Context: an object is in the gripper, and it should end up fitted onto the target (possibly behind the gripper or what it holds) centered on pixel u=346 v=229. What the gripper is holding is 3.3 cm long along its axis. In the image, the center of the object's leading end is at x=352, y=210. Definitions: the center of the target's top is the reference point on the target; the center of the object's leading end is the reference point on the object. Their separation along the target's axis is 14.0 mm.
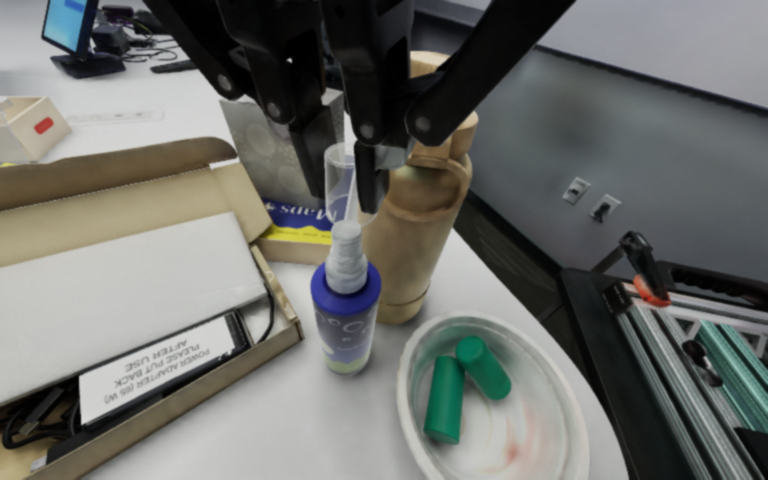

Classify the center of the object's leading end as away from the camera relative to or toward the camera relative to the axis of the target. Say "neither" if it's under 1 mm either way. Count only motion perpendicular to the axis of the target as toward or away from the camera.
neither

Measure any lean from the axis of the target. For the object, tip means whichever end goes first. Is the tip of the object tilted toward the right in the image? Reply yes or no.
yes

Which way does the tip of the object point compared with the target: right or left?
Right
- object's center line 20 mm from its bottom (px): x=350, y=178
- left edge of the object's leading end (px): x=325, y=210
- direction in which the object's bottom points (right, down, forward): [-0.05, 0.68, 0.73]
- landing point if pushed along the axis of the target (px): x=351, y=229
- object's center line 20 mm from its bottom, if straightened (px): x=352, y=178
